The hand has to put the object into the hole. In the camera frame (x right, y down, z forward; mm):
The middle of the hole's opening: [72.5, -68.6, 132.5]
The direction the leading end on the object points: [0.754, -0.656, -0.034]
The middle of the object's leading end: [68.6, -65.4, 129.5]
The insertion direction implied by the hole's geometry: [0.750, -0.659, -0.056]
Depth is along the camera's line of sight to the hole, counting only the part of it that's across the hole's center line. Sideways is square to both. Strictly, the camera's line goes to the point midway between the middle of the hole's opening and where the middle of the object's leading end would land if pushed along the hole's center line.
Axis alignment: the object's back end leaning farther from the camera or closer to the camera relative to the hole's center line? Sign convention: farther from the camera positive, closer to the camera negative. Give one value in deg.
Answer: -1
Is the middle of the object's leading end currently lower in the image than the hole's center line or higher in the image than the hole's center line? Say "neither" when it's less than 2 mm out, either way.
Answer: neither
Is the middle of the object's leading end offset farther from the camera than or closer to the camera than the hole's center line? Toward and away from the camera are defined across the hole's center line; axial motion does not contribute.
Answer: Closer
